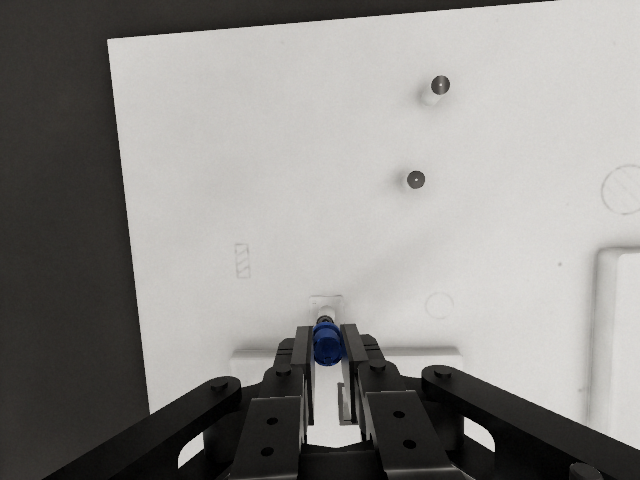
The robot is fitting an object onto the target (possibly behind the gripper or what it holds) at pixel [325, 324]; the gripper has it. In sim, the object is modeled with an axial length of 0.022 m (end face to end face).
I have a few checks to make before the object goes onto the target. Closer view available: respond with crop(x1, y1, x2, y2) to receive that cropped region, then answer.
crop(270, 290, 370, 390)
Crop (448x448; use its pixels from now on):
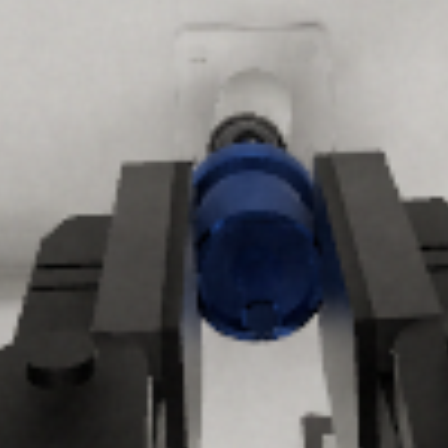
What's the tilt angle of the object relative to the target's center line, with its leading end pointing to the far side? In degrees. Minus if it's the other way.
-2
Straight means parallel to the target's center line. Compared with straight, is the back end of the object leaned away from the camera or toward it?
Away from the camera
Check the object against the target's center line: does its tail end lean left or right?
right
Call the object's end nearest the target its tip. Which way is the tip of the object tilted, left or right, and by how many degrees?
Left, 5 degrees
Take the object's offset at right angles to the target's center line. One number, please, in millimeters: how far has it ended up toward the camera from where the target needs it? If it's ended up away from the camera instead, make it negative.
-4.8 mm
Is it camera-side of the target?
No.
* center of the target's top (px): (247, 154)
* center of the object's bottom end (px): (250, 206)
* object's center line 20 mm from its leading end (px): (258, 305)
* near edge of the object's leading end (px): (259, 140)
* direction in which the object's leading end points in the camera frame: [-0.02, -0.17, 0.98]
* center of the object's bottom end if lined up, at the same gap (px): (246, 159)
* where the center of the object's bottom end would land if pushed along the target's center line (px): (251, 199)
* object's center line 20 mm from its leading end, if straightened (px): (238, 295)
